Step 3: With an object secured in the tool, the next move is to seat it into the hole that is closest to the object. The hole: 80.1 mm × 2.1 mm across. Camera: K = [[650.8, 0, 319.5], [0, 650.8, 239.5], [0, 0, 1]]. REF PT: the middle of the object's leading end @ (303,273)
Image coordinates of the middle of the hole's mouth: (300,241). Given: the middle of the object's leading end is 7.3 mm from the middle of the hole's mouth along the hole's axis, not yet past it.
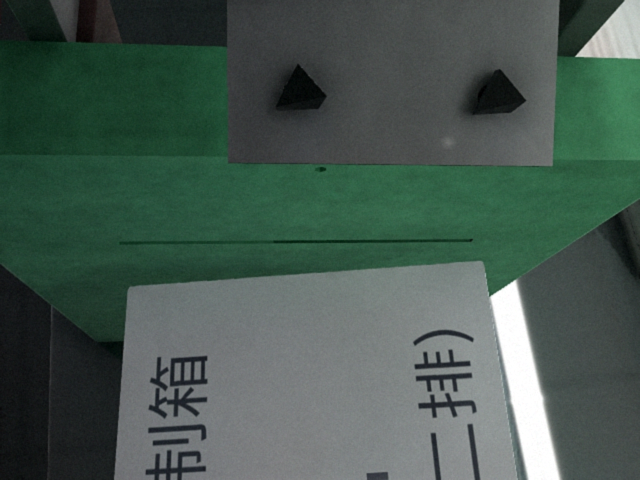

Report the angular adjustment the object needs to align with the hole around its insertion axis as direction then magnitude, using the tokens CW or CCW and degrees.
CW 11

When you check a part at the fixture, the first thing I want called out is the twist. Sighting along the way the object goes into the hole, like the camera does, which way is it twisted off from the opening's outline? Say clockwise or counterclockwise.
counterclockwise

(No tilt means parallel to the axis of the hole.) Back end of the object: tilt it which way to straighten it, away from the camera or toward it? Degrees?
Away from the camera, 5°

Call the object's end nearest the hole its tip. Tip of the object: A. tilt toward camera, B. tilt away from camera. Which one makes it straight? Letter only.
A
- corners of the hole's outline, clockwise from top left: (116,241), (473,239), (470,242), (118,244)
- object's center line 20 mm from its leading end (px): (306,362)
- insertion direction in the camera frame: [-0.05, -0.95, 0.31]
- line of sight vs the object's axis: 70°
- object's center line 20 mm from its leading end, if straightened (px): (306,364)
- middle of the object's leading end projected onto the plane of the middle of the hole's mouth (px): (302,241)
